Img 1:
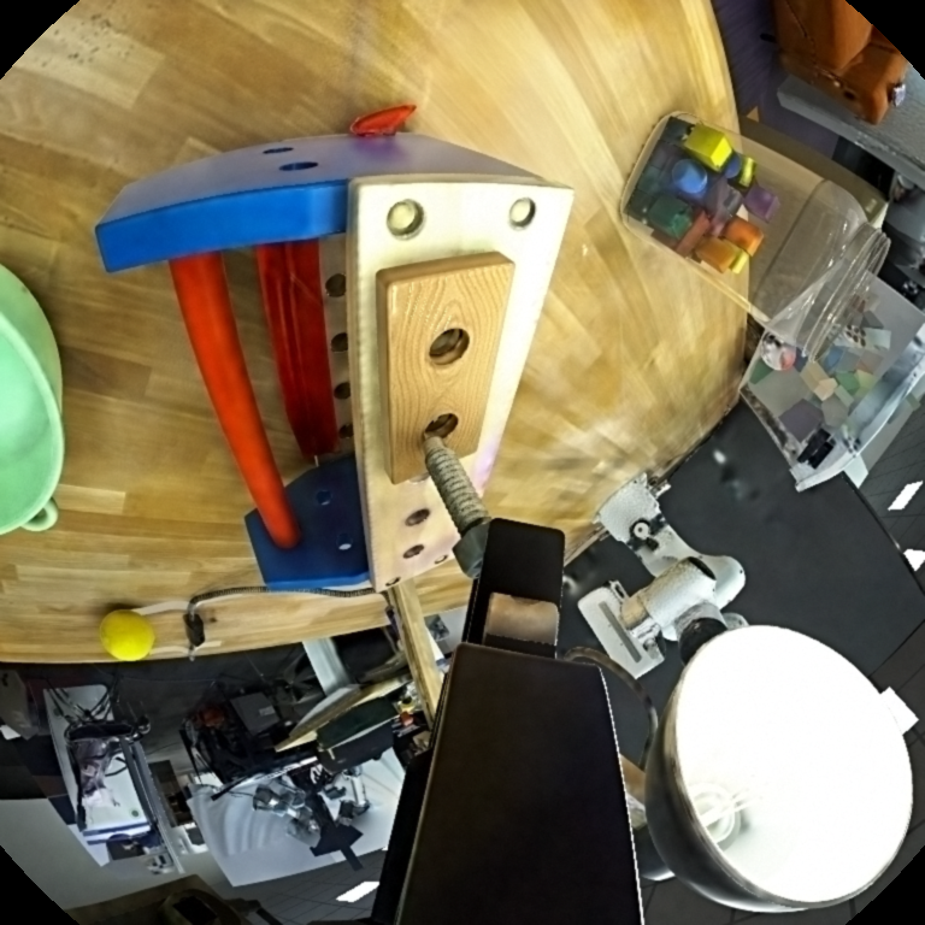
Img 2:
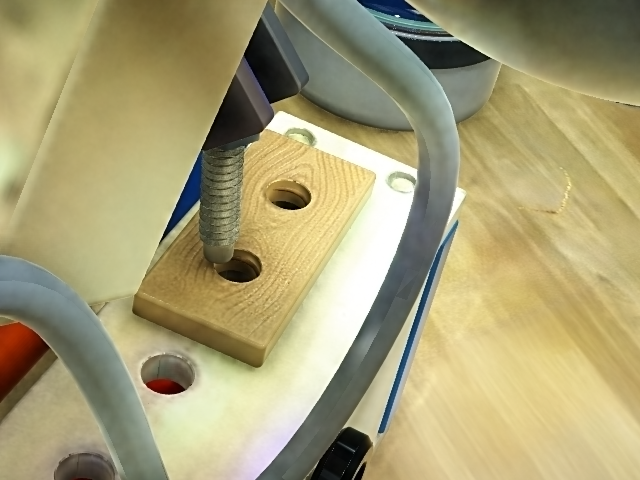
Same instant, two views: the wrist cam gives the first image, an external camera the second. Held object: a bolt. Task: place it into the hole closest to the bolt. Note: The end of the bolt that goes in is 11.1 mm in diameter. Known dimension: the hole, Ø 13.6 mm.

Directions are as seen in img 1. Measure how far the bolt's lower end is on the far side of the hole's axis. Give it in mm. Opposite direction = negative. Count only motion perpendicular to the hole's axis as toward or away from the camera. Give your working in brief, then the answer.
Img 1: leading end at x=431, y=443, hole at x=441, y=428
Img 2: leading end at x=218, y=255, hole at x=237, y=264
Let g be the gap along the axis, d the offset away from img 1's camera, and s the offset to the right in img 1
s ≈ -6.0 mm
In img 1 it looks 2.4 mm out along the axis: 0.83 g + 0.56 d + 0.01 s = 2.4
In img 2 it looks 1.5 mm out along the axis: 0.73 g - 0.68 d + 0.08 s = 1.5
Solving: g = 2.9 mm, d = 0.2 mm
Final answer: 0.2
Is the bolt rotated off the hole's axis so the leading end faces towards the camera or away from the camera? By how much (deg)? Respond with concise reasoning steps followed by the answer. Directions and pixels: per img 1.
If it were straight, the bolt would be seen about 57° from end-on
It's seen about 52° from end-on
Its rear end leans 57 - 52 = 5° towards the camera, so its leading end points away from the camera
Final answer: away, 5 deg
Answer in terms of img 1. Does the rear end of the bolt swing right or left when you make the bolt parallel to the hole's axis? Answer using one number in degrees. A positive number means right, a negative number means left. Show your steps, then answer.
Leading end at x=431, y=443
30 mm back along its center line: x=466, y=508
If it were straight, that would be at x=475, y=507
The difference has a component of 8.3 px left
At about 3.09 px/mm, that's 8.3 / 3.09 = 2.7 mm
Its rear end leans asin(2.7 / 30) = 5° that way, so its leading end points right
Final answer: 5
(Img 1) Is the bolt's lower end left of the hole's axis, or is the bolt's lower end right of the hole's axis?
left
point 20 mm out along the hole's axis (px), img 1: x=469, y=467
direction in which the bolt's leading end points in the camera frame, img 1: [-0.41, -0.72, 0.56]
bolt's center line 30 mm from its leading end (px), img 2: x=222, y=167
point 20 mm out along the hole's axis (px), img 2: x=247, y=212
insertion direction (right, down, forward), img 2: [-0.18, 0.73, 0.66]
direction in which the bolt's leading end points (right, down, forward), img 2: [-0.08, 0.79, 0.60]
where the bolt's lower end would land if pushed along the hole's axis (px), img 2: x=216, y=263
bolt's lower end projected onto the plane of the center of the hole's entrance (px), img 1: x=428, y=437
